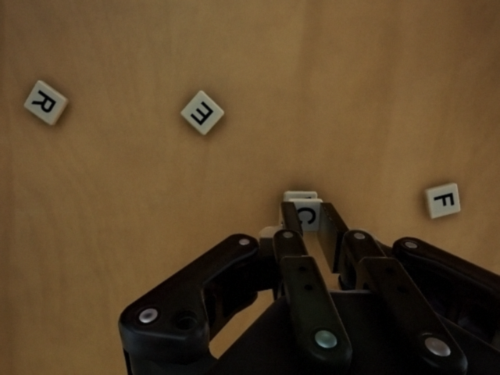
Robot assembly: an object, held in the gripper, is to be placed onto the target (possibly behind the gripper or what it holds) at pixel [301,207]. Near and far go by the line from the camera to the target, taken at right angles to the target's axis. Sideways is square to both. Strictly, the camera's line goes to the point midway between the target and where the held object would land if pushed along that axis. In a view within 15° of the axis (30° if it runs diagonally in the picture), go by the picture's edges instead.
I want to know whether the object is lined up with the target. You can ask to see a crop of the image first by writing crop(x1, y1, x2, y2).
crop(260, 180, 360, 280)
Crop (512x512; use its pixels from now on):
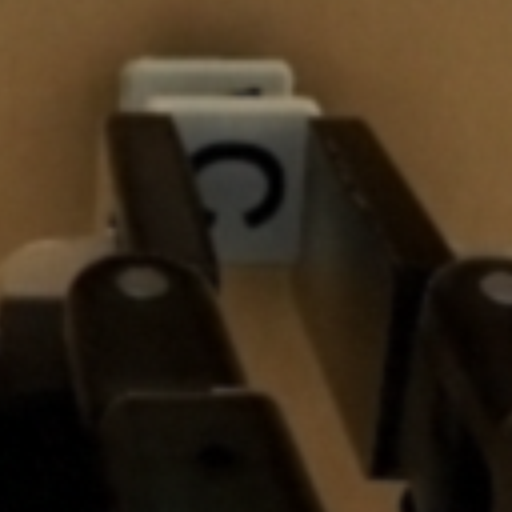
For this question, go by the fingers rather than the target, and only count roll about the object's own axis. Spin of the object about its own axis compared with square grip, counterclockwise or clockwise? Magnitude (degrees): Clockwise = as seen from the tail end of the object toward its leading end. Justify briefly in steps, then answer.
Across its leading end, its midline runs from (139, 174) to (309, 176)
Square in the fingers, that would run from (139, 174) to (309, 177)
So it's rolled about 0°
So: 0 degrees
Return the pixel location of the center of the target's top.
(211, 142)
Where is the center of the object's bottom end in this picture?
(224, 175)
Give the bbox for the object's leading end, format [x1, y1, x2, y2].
[135, 93, 316, 255]
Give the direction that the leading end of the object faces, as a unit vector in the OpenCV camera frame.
[0.00, -0.27, 0.96]
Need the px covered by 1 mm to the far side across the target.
8.1
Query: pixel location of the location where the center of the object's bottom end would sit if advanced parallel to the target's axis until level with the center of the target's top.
(207, 143)
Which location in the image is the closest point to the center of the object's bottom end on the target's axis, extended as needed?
(228, 175)
